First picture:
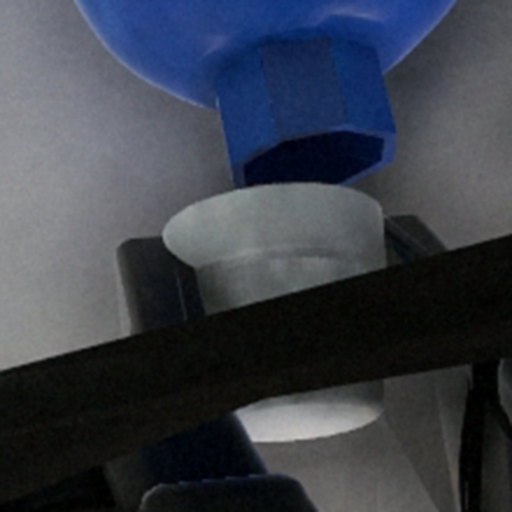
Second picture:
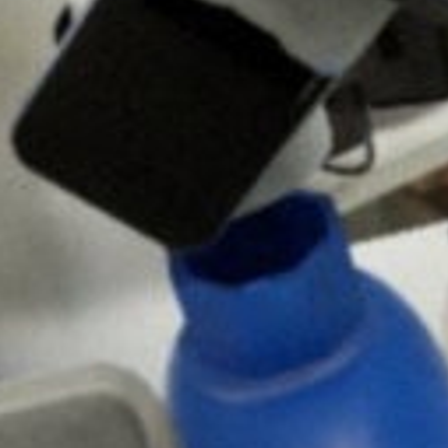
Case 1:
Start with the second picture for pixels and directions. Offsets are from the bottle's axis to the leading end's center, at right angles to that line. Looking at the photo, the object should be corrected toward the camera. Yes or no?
Yes
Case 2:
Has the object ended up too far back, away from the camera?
Yes
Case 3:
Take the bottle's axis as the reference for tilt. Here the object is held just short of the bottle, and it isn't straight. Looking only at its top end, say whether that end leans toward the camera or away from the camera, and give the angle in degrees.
Away from the camera, 3°
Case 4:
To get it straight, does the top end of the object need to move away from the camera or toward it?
Toward
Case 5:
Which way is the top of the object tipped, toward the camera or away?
away
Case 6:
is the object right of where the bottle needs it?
no
